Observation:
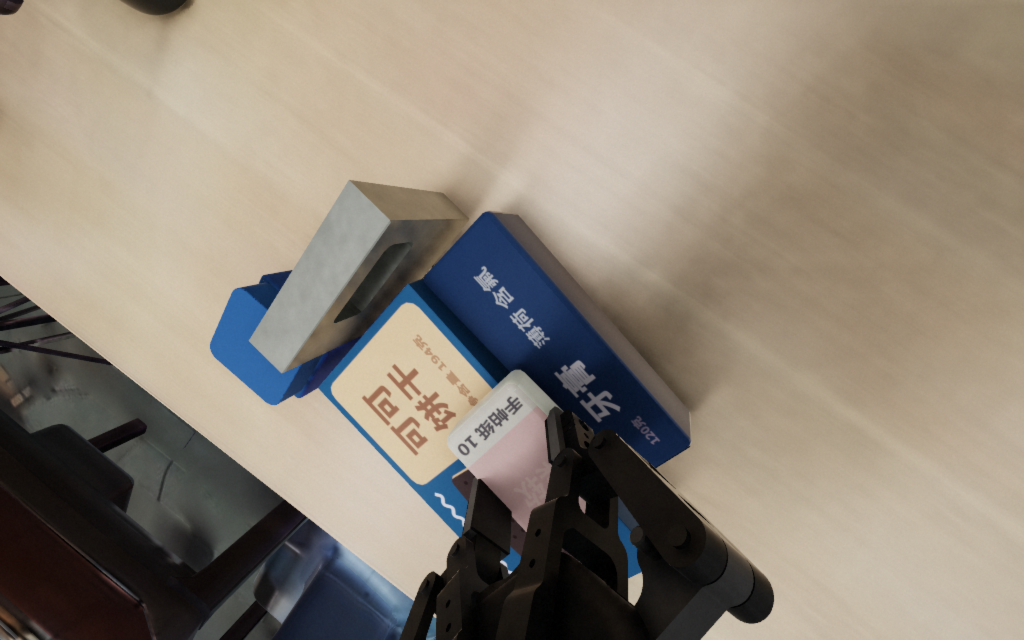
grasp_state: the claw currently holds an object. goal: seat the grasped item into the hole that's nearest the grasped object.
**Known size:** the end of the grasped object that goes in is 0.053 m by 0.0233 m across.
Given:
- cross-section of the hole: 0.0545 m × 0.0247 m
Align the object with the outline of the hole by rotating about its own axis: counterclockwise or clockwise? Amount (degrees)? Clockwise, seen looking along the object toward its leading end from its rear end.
counterclockwise, 7°
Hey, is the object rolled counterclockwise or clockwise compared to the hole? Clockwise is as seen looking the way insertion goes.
clockwise
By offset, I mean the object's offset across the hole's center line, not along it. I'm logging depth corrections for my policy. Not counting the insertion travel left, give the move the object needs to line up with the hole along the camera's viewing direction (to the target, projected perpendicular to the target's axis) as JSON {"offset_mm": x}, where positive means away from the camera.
{"offset_mm": -8}
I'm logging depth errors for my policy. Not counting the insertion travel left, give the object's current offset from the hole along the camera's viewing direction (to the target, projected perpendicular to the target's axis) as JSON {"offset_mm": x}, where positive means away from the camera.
{"offset_mm": 8}
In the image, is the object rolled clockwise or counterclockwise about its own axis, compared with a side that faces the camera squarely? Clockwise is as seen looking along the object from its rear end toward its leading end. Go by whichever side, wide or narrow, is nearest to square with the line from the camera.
counterclockwise
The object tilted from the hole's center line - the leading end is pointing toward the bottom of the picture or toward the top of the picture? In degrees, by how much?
up, 1°
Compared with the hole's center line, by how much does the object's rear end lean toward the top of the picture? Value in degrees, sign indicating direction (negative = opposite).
-1
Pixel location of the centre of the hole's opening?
[373, 282]
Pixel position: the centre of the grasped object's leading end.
[480, 402]
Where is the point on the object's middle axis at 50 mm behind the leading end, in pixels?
[547, 470]
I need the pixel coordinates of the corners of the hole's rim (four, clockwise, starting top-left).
[389, 244], [416, 241], [361, 313], [330, 325]
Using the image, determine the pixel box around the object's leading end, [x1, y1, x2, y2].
[443, 366, 516, 440]
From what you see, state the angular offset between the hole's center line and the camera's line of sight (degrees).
72°
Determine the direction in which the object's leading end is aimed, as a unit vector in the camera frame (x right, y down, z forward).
[-0.70, -0.71, -0.01]
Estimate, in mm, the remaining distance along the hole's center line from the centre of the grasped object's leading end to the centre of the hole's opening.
81 mm
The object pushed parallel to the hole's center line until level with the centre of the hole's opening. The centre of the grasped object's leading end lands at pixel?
[369, 293]
